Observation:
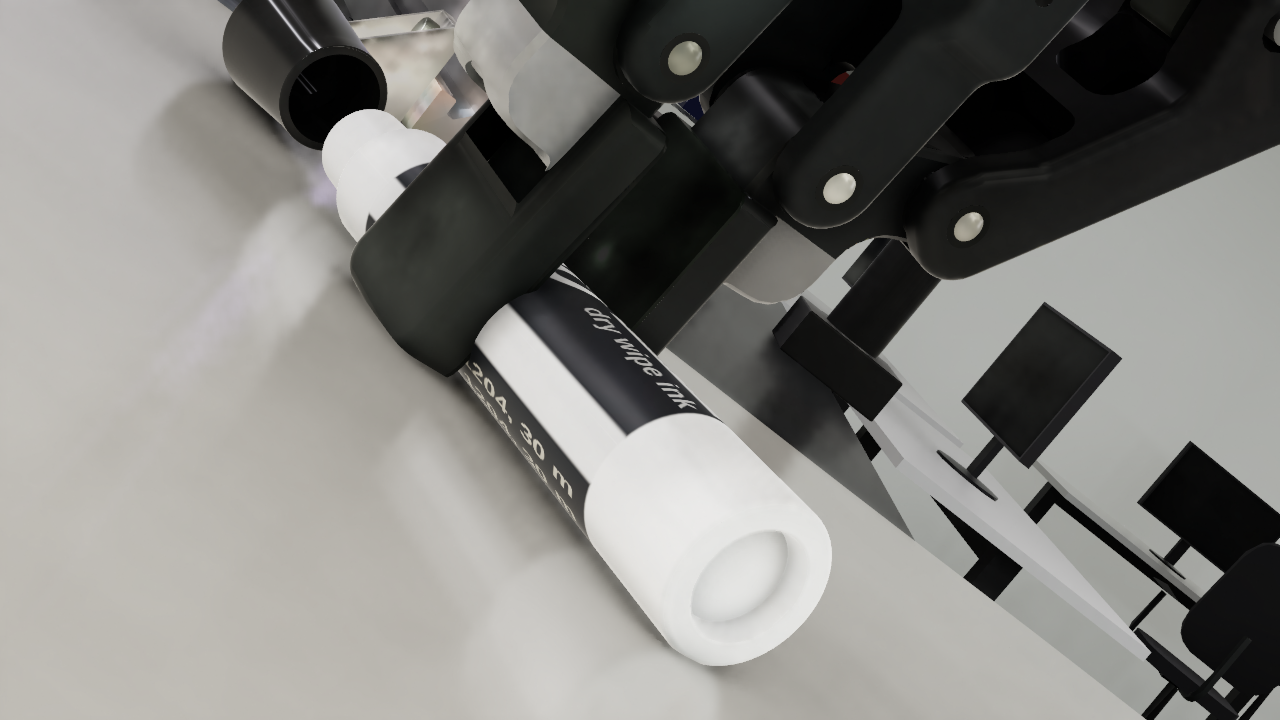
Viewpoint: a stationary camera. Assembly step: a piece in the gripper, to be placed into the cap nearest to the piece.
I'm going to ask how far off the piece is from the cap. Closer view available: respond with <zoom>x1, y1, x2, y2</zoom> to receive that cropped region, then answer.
<zoom>200, 10, 410, 220</zoom>
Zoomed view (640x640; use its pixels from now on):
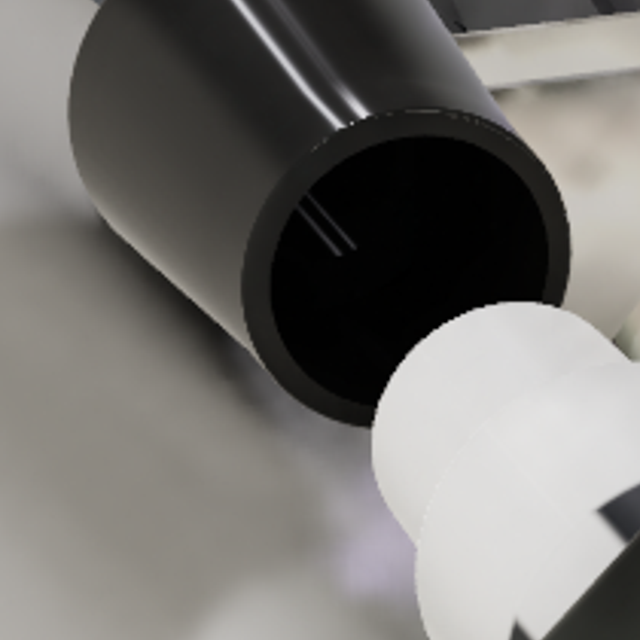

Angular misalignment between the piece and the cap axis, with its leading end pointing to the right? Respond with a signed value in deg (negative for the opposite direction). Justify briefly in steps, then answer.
Leading end at (503, 430)
10 mm back along its center line: (584, 522)
If it were straight, that would be at (583, 523)
The difference has a component of 1.7 px to the right
At about 22.71 px/mm, that's 1.7 / 22.71 = 0.1 mm
Its back end leans asin(0.1 / 10) = 1° that way, so its leading end points to the left
Answer: -1

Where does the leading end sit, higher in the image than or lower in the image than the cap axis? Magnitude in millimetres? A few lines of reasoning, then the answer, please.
Leading end at (503, 430), cap at (410, 273)
Gap along the axis ≈ 14.5 mm
Pushed straight in, it lands at (394, 304)
Its miss has a component of 28.0 px toward the bottom of the picture
Scale that way ≈ 20.26 px/mm
Offset = 28.0 / 20.26 = 1.4 mm
Answer: Lower, 1.4 mm

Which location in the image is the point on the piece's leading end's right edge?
(633, 403)

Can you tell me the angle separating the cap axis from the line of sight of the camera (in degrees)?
29°

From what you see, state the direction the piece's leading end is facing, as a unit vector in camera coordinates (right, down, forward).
[-0.45, -0.47, 0.76]
